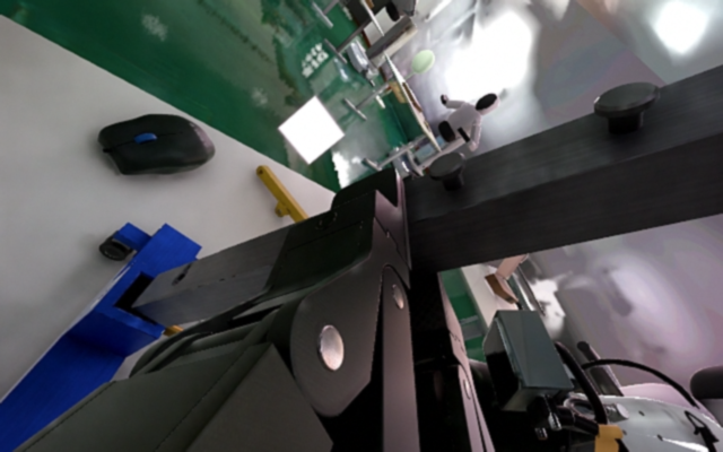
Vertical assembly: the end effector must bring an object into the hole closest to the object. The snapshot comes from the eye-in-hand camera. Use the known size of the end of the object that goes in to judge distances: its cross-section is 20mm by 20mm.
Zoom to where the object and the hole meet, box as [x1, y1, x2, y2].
[80, 180, 290, 390]
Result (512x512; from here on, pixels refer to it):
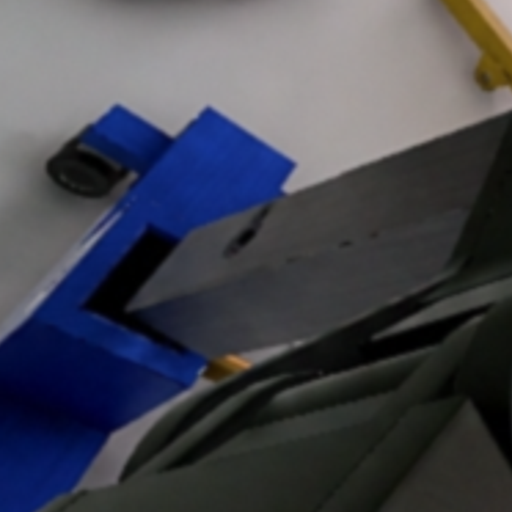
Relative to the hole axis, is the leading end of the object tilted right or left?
Left
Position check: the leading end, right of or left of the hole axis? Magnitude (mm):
4.0 mm right
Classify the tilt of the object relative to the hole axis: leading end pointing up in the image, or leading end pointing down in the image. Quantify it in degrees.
7 deg up
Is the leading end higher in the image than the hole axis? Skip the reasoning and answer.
No
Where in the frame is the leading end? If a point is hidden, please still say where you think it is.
[200, 294]
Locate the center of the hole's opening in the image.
[164, 288]
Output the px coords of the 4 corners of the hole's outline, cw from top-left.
[147, 224], [236, 272], [182, 354], [78, 306]
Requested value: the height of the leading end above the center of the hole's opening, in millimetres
13.0
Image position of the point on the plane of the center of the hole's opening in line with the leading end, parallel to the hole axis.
[172, 314]
